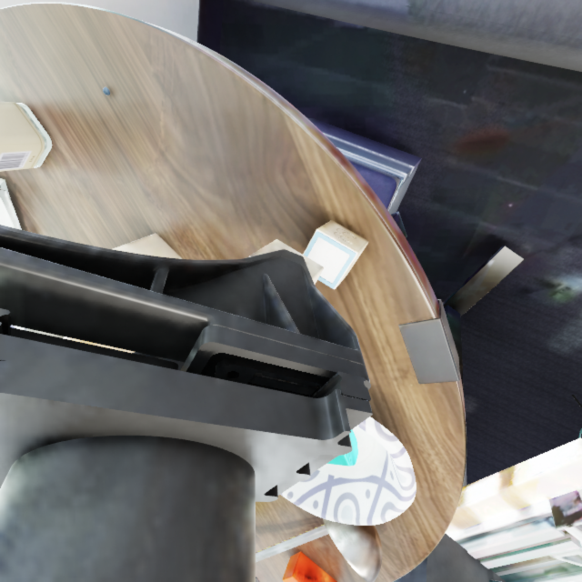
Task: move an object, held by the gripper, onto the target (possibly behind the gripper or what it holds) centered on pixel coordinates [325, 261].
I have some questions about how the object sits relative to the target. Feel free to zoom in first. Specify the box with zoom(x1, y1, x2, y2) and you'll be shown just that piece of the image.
zoom(240, 190, 390, 340)
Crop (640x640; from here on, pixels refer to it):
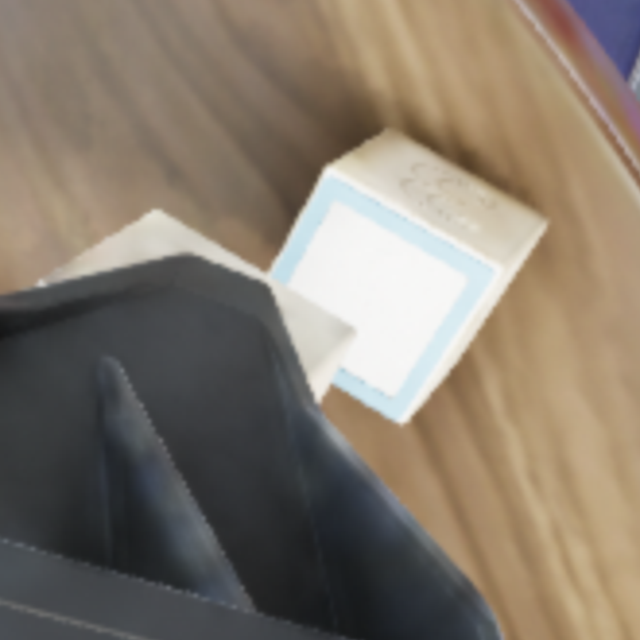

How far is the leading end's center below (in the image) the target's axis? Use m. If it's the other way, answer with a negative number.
-0.001

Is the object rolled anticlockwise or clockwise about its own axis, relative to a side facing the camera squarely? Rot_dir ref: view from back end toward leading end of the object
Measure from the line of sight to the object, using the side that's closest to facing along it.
anticlockwise

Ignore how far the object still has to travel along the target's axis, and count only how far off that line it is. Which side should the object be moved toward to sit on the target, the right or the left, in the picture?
right

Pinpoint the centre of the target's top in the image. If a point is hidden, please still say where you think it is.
[363, 302]

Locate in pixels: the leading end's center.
[213, 356]

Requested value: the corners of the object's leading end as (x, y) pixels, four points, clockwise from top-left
[155, 203], [361, 327], [267, 497], [80, 381]

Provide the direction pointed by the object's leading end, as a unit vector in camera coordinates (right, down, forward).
[0.39, -0.44, 0.81]

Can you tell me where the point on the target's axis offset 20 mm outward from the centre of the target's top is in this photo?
[316, 354]

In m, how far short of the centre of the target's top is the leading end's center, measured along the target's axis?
0.027 m

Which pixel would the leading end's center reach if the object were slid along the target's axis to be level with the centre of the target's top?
[286, 287]

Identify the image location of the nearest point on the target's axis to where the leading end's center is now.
[298, 374]
